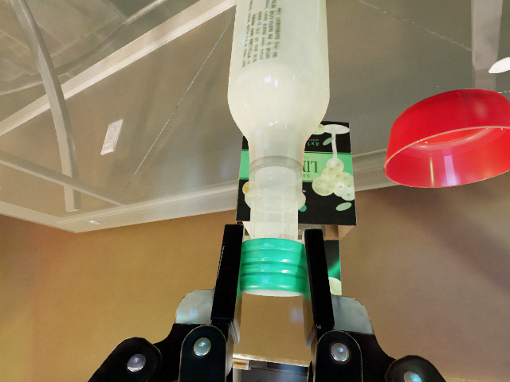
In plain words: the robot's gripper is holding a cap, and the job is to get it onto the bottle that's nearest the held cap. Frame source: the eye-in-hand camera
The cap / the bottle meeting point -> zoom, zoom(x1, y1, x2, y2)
zoom(230, 200, 330, 300)
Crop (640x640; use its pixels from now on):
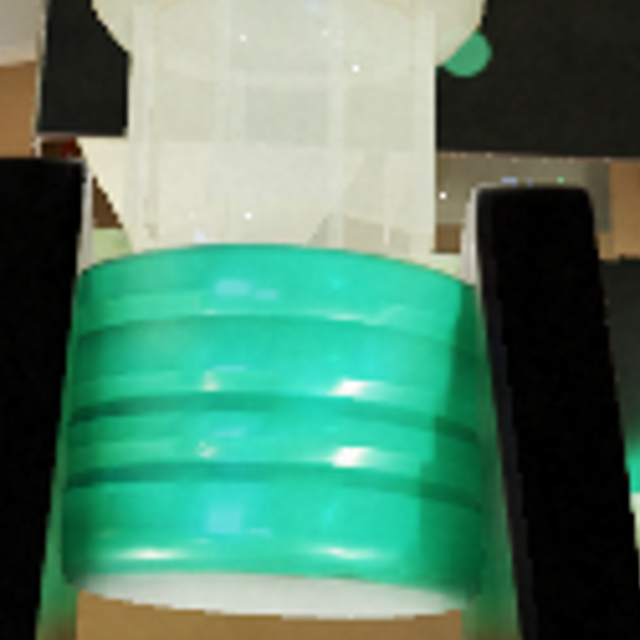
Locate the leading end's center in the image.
(276, 293)
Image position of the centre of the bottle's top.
(278, 243)
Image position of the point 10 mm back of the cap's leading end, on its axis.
(270, 461)
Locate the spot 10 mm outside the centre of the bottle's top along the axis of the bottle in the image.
(273, 404)
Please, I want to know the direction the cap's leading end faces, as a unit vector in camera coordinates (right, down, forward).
[0.06, -0.92, 0.39]
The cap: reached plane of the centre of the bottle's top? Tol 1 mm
No
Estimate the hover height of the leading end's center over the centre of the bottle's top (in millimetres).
3.9
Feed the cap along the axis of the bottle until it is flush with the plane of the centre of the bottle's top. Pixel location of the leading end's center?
(278, 231)
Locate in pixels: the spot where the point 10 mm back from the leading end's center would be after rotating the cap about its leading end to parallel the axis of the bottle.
(270, 462)
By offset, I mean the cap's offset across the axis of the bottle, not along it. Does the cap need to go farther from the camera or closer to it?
Farther from the camera, by 3.1 mm.
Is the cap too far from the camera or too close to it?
Too close to the camera, by 3.1 mm.
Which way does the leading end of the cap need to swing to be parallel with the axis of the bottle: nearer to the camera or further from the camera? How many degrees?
1 degree nearer
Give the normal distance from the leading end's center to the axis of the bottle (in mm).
3.1
